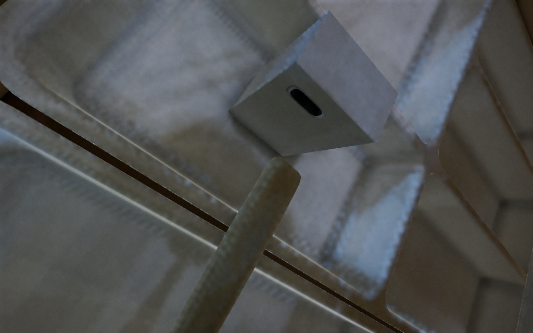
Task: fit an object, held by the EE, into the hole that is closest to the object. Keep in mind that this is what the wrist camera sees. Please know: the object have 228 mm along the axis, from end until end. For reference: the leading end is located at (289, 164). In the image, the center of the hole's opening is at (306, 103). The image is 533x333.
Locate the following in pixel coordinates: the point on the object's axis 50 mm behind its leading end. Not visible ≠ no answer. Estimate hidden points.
(214, 295)

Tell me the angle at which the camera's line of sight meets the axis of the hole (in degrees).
57 degrees

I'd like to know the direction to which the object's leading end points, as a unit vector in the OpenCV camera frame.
[0.48, -0.79, 0.38]

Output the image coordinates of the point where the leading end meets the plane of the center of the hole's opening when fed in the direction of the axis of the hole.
(324, 102)

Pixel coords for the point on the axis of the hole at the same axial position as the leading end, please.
(271, 161)

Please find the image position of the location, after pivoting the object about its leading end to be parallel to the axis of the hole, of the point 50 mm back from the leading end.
(216, 293)

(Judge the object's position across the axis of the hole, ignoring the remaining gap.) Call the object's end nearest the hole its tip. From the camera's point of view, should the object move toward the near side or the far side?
Toward the far side.

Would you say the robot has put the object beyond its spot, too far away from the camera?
No

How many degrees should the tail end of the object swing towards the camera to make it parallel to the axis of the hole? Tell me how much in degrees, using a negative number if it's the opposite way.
-5

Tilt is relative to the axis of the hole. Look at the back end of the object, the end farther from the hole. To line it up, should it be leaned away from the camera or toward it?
Away
